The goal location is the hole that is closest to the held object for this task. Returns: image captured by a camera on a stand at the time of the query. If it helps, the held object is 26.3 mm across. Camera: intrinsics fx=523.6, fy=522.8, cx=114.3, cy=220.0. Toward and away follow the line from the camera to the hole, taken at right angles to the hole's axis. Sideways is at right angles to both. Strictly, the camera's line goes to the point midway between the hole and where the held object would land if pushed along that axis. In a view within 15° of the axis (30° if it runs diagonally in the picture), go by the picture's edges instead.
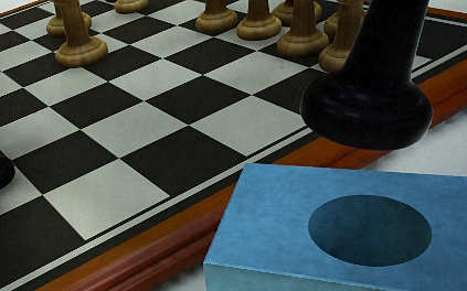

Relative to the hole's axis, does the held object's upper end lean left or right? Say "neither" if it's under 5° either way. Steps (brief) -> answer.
Bottom at (359, 121)
20 mm back along its center line: (390, 29)
If it were straight, that would be at (368, 30)
The difference has a component of 21.8 px right
At about 5.71 px/mm, that's 21.8 / 5.71 = 3.8 mm
Its upper end leans asin(3.8 / 20) = 11° that way, so its bottom points left
Answer: Right
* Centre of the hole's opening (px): (367, 227)
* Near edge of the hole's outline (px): (363, 265)
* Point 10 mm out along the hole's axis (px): (371, 196)
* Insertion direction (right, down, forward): [0.19, 0.78, 0.60]
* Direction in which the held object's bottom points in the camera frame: [0.00, 0.77, 0.64]
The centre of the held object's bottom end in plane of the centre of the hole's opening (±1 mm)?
No
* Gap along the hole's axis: 31.0 mm
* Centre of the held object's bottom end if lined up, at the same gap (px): (381, 118)
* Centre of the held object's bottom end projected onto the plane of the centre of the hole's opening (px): (349, 229)
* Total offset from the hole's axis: 4.4 mm
